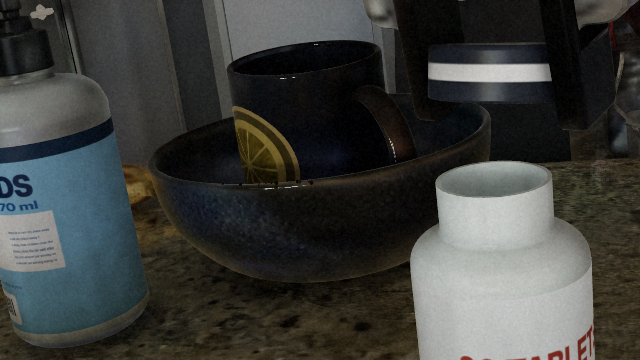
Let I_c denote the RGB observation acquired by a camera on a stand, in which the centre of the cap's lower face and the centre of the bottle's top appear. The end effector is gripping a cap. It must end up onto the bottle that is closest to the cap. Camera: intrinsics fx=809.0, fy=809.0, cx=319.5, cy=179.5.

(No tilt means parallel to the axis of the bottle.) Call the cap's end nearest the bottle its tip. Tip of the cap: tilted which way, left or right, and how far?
5° to the left
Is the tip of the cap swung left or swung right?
It's swung left.
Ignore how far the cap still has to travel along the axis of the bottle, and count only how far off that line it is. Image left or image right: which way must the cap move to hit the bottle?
Image left
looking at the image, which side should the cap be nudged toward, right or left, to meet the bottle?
left
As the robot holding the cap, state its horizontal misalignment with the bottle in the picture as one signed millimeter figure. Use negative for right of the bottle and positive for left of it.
-3.8 mm
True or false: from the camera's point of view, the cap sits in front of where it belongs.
False
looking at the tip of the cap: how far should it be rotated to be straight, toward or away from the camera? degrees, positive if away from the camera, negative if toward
+8°
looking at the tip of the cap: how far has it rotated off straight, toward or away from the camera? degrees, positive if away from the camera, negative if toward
-8°
